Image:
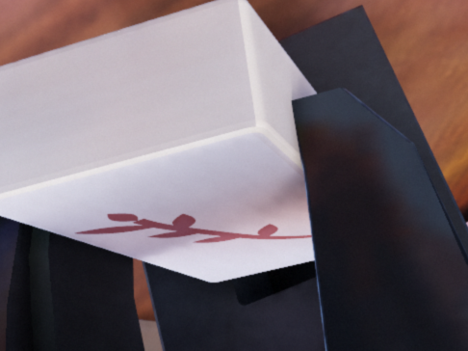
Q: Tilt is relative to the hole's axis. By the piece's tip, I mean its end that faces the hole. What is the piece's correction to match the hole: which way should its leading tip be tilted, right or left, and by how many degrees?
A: Left, 4 degrees
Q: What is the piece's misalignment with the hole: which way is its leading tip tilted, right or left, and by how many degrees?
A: Right, 4 degrees
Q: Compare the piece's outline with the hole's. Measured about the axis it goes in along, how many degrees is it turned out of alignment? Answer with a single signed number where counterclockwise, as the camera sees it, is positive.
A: -11 degrees
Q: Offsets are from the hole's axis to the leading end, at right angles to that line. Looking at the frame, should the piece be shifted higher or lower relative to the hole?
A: Higher
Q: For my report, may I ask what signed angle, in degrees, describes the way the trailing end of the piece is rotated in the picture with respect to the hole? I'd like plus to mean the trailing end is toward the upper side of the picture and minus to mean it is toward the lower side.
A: -4°
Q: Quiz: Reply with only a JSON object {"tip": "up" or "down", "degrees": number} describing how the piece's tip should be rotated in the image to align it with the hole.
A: {"tip": "down", "degrees": 4}
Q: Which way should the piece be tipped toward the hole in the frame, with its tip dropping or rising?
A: dropping
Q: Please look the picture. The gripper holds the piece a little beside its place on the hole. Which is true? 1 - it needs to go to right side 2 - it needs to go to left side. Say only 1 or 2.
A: 1
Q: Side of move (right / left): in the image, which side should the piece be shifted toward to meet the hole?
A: Right
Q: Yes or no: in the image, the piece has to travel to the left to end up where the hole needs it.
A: No
